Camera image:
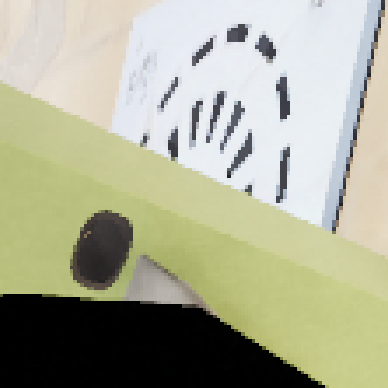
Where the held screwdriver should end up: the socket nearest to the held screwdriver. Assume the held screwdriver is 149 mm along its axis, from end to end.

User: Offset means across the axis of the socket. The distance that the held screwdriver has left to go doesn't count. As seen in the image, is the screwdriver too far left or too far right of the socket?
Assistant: Too far right
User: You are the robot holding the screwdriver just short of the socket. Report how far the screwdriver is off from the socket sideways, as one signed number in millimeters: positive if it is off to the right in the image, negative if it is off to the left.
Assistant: +2.2 mm
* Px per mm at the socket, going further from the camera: 7.9
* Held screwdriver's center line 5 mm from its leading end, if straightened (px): [143, 293]
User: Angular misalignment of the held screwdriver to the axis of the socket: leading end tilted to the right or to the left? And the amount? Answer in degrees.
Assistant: Left, 14°
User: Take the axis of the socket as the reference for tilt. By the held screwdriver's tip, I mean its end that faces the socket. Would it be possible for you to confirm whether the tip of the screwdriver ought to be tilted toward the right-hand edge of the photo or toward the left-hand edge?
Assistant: It ought to be tilted toward the right-hand edge.
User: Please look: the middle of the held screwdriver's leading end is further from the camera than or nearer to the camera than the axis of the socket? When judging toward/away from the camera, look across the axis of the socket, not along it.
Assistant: Further
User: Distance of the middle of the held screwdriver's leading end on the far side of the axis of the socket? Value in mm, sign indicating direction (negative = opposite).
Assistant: 4.3
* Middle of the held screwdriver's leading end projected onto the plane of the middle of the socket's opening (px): [134, 276]
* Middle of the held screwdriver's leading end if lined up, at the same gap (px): [102, 252]
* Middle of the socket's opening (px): [102, 251]
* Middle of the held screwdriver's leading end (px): [135, 277]
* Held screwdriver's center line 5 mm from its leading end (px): [153, 293]
